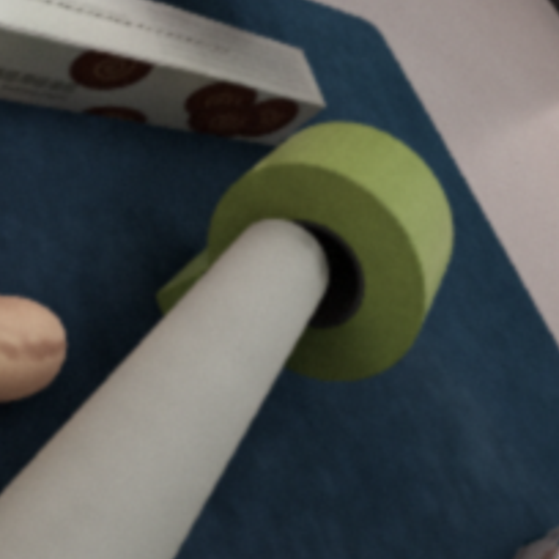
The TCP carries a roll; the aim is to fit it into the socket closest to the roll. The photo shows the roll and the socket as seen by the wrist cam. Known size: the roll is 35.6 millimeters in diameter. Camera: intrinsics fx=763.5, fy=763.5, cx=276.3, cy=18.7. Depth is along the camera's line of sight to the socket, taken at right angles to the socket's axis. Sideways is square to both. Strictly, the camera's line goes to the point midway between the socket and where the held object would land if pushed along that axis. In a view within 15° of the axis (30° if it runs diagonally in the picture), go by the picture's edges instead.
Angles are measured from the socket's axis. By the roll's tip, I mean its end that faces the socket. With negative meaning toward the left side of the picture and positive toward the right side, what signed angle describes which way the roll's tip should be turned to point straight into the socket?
+2.2°
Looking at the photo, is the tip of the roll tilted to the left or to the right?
To the left.
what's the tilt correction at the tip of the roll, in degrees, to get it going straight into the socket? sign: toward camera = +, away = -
+5.4°
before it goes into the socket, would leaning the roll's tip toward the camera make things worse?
no
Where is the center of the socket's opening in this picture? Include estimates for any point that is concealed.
[309, 274]
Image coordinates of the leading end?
[280, 266]
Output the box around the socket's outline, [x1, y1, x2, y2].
[262, 226, 358, 322]
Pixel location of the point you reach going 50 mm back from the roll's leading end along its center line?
[225, 340]
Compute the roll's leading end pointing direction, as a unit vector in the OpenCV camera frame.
[0.32, -0.13, 0.94]
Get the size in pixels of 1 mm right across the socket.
2.9
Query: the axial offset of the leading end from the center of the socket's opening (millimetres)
3 mm
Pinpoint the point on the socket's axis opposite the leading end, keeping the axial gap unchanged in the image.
[306, 278]
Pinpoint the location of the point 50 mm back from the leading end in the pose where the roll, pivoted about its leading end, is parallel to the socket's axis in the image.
[213, 346]
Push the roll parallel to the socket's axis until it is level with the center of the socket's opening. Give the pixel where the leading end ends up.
[283, 262]
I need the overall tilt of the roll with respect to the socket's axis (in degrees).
5.9 degrees
